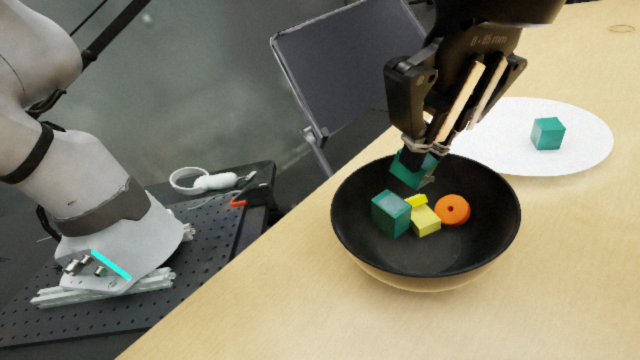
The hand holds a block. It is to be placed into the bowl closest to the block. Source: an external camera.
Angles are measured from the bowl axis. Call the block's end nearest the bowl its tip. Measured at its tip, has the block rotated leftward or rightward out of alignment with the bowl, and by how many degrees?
Leftward, 24°
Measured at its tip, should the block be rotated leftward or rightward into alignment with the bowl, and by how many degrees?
Rightward, 24°
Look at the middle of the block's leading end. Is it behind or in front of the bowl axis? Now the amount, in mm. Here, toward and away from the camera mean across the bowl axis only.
Behind, 23.3 mm
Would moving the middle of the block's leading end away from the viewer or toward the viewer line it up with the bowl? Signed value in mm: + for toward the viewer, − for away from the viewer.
23.3
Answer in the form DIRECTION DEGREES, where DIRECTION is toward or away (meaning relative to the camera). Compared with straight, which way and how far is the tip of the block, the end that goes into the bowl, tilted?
away 5
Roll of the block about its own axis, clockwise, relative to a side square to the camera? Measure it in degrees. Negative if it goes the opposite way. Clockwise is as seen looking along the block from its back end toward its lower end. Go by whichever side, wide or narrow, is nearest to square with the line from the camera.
16
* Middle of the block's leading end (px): [408, 176]
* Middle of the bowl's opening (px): [414, 199]
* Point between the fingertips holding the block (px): [419, 162]
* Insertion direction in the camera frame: [0.25, 0.77, 0.59]
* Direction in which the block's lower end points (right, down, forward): [-0.14, 0.68, 0.72]
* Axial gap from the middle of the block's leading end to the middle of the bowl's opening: 11.0 mm
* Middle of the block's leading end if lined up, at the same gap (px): [413, 190]
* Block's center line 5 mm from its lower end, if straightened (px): [408, 172]
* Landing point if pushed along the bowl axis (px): [409, 184]
